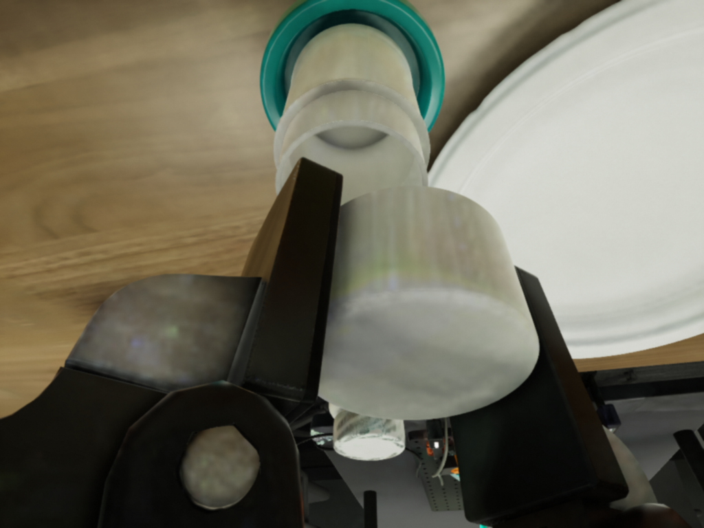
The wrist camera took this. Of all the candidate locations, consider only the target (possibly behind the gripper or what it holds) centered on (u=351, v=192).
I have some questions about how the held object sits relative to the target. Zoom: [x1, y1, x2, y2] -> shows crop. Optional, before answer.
[180, 60, 600, 480]
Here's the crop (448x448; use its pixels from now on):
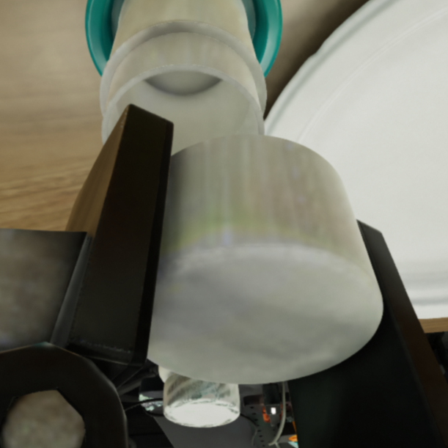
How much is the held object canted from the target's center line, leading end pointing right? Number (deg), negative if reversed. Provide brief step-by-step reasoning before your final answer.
Leading end at [238, 220]
20 mm back along its center line: [249, 334]
If it were straight, that would be at [250, 335]
The difference has a component of 1.7 px left
At about 8.05 px/mm, that's 1.7 / 8.05 = 0.2 mm
Its rear end leans asin(0.2 / 20) = 1° that way, so its leading end points right
So: 1
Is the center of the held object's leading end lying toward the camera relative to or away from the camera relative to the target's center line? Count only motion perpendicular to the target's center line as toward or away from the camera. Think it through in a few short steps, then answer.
Leading end at [238, 220], target at [182, 141]
Gap along the axis ≈ 18.0 mm
Pushed straight on, it lands at [230, 150]
Its miss has a component of 11.8 px away from the camera
Scale that way ≈ 4.43 px/mm
Offset = 11.8 / 4.43 = 2.7 mm
So: Away
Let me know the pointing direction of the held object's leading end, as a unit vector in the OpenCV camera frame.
[0.02, -0.71, 0.70]
